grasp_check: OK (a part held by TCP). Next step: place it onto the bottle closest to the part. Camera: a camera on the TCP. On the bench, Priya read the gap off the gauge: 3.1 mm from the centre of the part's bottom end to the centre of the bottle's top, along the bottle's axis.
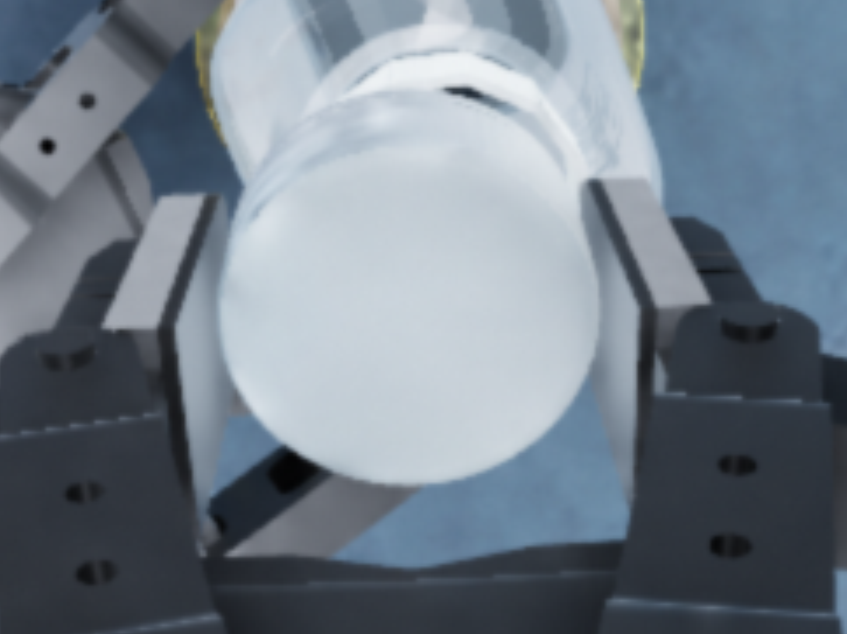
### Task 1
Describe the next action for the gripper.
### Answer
Swing the part's rear end 5° toward the viewer, pivoting on its leading end. Move the part 5 mm to the right and 3 mm toward the viewer. Then guide it straight on.
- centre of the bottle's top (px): (446, 220)
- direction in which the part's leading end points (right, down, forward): [-0.04, -0.33, 0.94]
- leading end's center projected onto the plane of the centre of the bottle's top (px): (407, 249)
